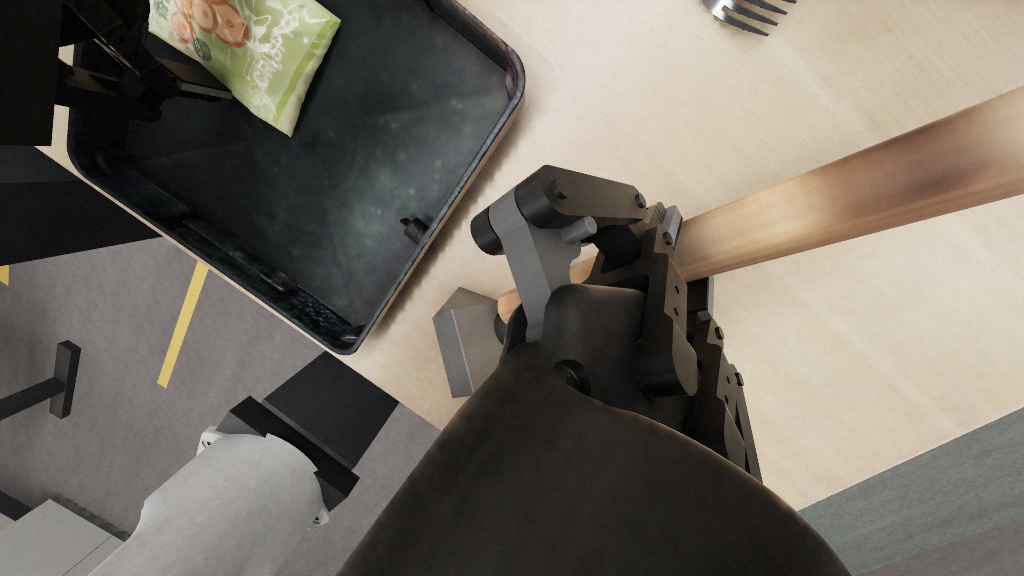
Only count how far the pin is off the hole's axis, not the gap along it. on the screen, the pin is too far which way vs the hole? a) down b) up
b

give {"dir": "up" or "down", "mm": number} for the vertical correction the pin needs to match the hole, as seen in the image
{"dir": "down", "mm": 13.2}

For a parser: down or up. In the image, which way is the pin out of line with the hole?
up

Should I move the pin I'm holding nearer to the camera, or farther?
I should move it farther.

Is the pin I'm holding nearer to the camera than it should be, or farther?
It's nearer than it should be.

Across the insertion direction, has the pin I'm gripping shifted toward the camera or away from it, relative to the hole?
It has shifted toward the camera.

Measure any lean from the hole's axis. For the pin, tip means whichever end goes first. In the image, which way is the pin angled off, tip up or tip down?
Tip up

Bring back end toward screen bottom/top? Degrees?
Toward screen top, 2°

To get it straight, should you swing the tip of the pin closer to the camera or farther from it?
closer

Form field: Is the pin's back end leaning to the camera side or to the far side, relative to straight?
The back end leans 4° to the camera side.

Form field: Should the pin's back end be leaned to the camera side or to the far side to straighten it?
The back end should be leaned 4° to the far side.
